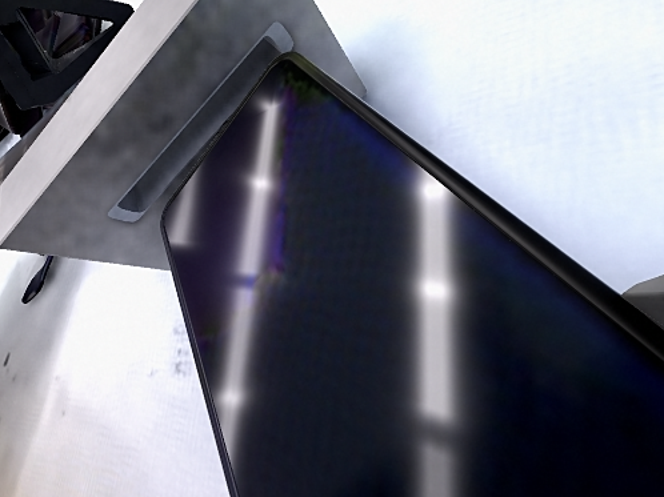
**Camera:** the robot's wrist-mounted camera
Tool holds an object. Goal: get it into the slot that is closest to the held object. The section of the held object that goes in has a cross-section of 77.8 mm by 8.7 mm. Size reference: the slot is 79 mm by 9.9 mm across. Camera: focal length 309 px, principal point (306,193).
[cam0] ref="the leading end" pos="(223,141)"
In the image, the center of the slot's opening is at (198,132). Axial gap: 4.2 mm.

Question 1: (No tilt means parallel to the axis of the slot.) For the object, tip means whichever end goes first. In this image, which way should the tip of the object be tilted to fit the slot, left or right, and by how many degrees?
Left, 2 degrees

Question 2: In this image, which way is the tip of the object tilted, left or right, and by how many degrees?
Right, 2 degrees
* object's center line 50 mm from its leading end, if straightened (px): (291,246)

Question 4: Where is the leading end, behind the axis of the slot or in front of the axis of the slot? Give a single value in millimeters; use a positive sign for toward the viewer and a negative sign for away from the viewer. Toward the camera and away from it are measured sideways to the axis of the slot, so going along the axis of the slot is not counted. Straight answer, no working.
-5.0

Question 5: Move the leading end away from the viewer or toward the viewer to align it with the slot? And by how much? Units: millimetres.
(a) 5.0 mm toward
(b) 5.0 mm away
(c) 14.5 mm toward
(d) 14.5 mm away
a

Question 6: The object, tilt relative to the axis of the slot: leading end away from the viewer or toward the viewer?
away
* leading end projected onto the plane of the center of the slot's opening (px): (219,134)

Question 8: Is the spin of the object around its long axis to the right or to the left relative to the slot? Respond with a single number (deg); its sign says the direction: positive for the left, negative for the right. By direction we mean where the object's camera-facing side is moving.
+6
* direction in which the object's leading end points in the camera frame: [-0.47, -0.63, 0.62]
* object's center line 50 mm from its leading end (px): (284,243)
